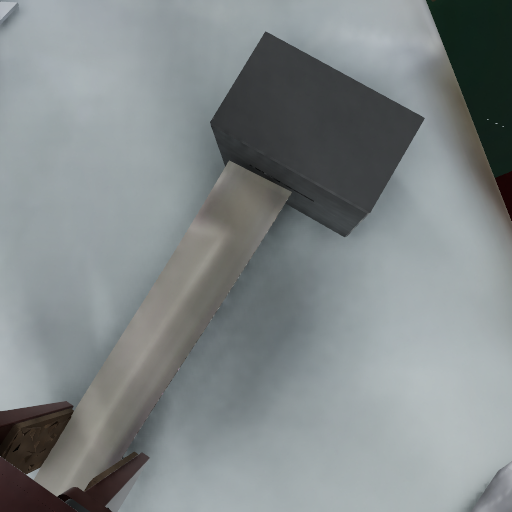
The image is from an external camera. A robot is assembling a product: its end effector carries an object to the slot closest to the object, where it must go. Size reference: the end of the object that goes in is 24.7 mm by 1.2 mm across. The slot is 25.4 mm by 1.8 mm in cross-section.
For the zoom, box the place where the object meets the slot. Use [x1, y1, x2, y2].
[120, 110, 380, 370]
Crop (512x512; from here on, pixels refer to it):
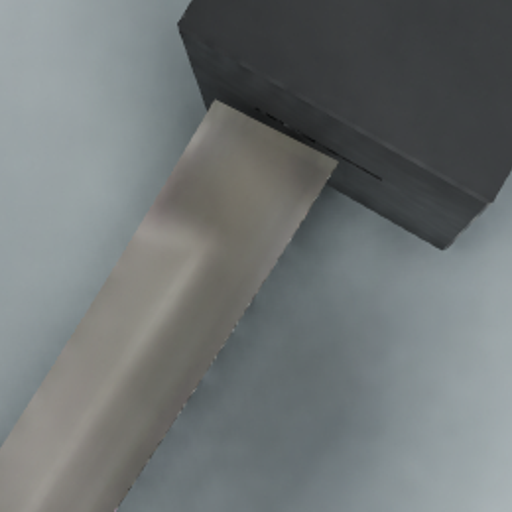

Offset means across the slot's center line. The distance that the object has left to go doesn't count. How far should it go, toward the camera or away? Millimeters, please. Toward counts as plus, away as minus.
+5.0 mm

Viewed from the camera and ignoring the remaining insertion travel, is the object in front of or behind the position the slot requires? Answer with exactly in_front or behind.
behind

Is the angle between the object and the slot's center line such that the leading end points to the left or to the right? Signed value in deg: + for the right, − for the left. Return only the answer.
0

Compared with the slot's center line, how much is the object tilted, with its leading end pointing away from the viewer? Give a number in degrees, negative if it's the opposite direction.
-2

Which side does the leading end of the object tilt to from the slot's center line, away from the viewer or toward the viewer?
toward

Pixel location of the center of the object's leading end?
(277, 127)

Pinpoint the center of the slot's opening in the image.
(318, 143)

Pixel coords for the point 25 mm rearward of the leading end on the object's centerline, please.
(204, 249)

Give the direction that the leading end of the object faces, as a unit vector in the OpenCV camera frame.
[0.51, -0.86, 0.03]

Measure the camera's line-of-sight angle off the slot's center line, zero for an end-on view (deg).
78

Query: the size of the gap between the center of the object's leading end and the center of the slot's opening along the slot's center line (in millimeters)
0.3

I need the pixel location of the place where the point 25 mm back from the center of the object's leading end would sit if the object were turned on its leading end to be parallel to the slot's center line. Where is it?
(205, 249)

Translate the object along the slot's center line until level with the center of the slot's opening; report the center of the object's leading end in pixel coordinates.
(278, 126)
